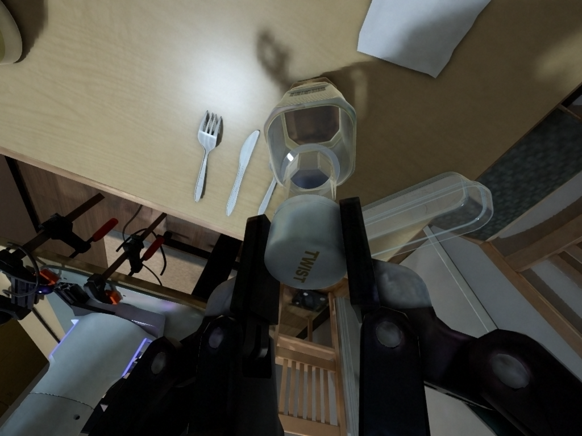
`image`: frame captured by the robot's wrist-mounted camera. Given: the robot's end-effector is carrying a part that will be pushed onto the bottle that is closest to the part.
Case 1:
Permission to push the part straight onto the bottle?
Not yet. Tilt the part's tail end 3.2° right and 3.2° closer to the camera, pivoting on its leading end. Shift the part 0.58 cm closer to the camera. Then guide it straight on.
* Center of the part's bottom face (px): [309, 225]
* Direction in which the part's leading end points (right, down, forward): [0.13, -0.64, 0.75]
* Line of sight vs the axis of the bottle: 29.9°
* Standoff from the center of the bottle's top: 1.87 cm
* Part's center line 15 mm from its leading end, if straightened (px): [308, 251]
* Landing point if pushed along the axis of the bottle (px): [309, 201]
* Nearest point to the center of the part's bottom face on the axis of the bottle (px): [308, 214]
